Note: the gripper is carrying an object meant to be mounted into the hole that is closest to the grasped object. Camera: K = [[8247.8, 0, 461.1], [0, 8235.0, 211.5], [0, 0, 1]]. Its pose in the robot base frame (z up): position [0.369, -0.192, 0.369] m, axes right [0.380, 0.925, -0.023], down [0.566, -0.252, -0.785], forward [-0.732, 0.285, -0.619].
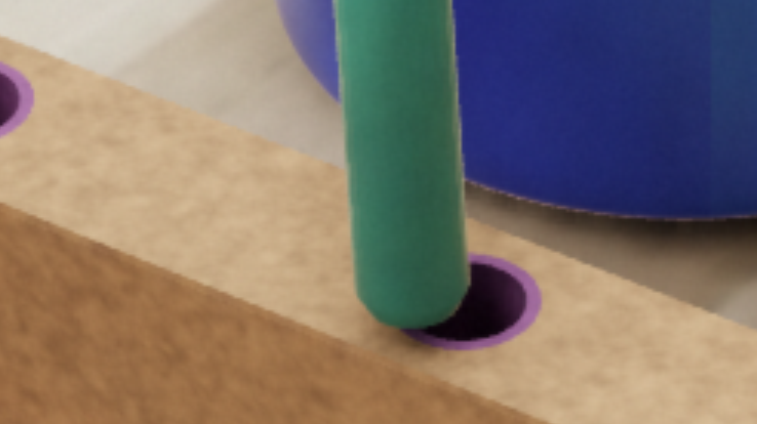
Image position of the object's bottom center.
[413, 308]

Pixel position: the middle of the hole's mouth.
[464, 301]

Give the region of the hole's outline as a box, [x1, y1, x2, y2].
[401, 262, 526, 340]

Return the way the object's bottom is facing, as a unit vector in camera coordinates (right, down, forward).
[0.06, 0.89, 0.45]

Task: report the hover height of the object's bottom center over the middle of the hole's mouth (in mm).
1 mm

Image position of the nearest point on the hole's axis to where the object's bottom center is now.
[463, 289]

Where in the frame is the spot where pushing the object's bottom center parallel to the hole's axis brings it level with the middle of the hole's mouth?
[414, 320]

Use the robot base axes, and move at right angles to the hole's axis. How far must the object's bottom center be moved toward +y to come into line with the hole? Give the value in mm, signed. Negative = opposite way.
4

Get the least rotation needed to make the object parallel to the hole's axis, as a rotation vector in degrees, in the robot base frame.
[2, 12, 0]

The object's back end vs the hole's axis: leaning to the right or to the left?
left

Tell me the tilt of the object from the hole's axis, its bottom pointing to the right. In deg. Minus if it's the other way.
1.8

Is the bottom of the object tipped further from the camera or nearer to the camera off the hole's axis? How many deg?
nearer, 11.7°

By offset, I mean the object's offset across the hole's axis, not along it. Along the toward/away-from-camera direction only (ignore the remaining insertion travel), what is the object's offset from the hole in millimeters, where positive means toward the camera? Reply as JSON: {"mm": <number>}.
{"mm": 2}

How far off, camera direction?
2 mm too close to the camera.

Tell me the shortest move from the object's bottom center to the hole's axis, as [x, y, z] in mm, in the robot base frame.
[-0.5, 3.6, 0.0]
